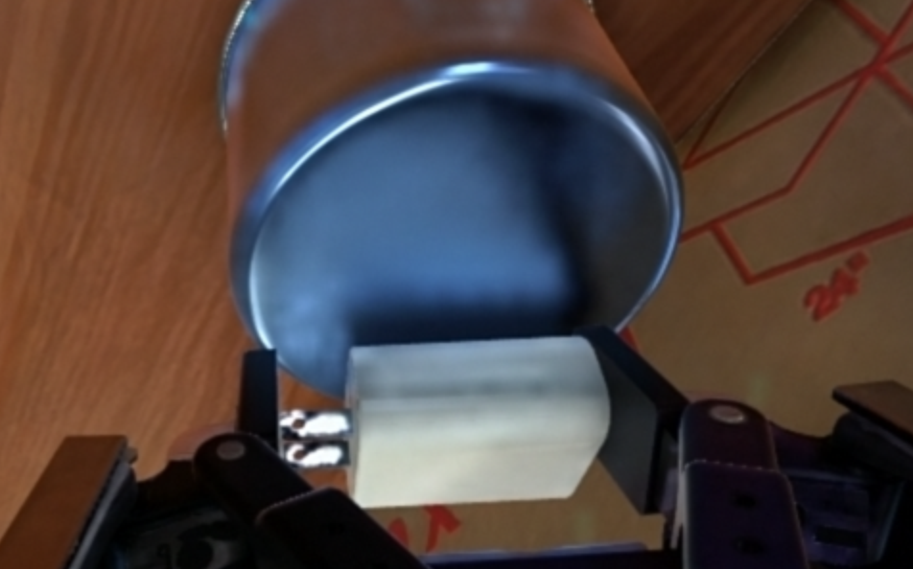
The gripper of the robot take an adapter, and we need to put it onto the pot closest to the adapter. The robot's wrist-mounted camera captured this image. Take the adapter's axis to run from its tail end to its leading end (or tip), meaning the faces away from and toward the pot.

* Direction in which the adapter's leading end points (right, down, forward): [-0.04, -0.80, 0.60]

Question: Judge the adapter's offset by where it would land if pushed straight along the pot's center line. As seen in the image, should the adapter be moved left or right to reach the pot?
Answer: Right

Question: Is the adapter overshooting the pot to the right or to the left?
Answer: left
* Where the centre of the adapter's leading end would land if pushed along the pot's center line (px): (450, 368)
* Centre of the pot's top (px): (458, 278)

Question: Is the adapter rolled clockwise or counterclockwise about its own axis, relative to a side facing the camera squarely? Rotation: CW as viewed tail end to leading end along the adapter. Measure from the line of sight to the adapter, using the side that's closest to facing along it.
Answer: Clockwise
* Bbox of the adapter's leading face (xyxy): [343, 330, 580, 422]
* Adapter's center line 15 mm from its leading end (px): (466, 439)

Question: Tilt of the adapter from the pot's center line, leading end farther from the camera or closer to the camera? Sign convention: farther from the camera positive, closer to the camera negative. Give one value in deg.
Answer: -6

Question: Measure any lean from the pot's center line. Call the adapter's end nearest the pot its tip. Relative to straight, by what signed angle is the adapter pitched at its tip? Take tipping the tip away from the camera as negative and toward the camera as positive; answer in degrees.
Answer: +6°

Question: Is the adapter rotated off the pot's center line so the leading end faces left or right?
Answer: Right

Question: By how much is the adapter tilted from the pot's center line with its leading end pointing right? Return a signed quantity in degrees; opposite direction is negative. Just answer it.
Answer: 2
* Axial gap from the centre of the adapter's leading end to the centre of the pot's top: 3.1 mm
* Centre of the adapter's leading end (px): (453, 379)
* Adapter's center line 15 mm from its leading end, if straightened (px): (467, 434)

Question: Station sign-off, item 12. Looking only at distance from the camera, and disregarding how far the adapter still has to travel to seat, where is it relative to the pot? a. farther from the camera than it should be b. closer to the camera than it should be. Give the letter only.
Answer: a
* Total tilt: 6 deg
